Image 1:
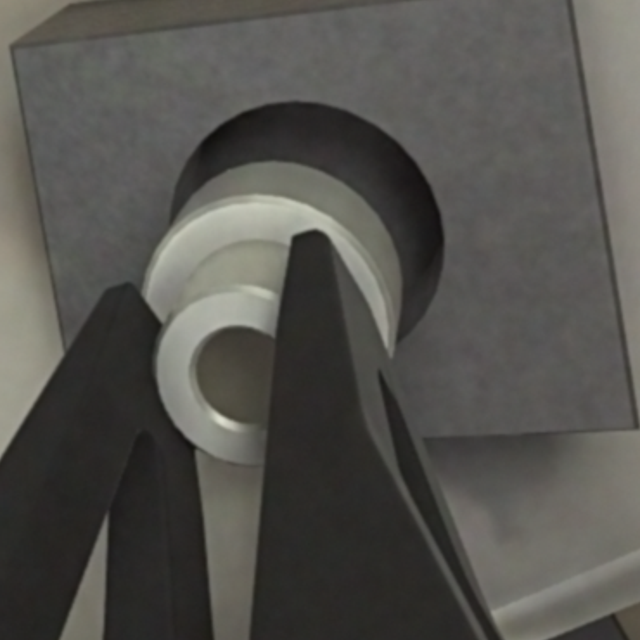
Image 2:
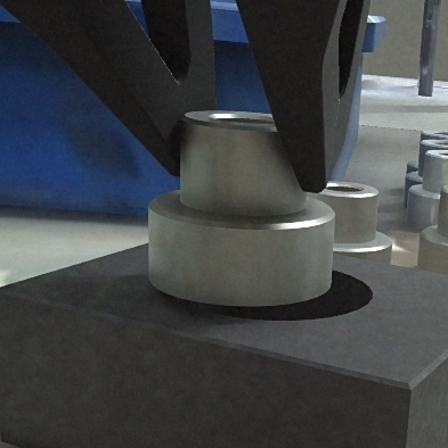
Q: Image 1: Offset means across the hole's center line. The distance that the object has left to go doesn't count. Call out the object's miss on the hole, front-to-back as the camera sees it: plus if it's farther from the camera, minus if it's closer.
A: +5 mm
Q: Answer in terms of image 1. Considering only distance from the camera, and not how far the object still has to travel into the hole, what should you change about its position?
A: Move it closer to the camera
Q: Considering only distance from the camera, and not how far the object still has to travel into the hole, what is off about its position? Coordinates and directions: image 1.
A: It is too far from the camera
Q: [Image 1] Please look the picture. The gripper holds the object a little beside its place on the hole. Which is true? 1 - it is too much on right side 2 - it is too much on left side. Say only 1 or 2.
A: 2
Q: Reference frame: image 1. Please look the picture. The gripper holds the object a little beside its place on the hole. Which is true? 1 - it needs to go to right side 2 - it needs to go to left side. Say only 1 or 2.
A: 1
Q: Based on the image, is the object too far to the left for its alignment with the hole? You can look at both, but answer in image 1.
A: Yes
